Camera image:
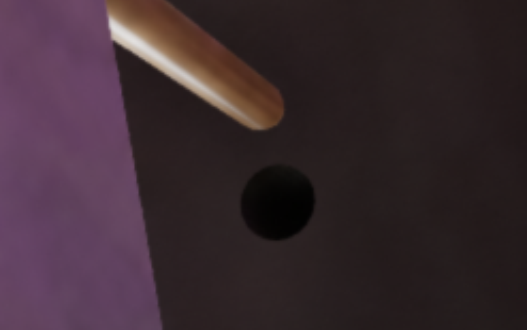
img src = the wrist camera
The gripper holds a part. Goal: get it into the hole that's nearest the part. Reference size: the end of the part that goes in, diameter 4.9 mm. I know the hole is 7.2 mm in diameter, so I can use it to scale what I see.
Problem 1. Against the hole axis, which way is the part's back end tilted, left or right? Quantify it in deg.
0.0°
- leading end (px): x=268, y=112
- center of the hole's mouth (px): x=277, y=202
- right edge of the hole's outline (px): x=314, y=194
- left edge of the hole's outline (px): x=240, y=210
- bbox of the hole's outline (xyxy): [240, 164, 314, 240]
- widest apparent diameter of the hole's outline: 77 px
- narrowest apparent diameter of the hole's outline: 72 px
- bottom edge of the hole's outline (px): x=282, y=240
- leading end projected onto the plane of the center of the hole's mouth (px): x=365, y=181
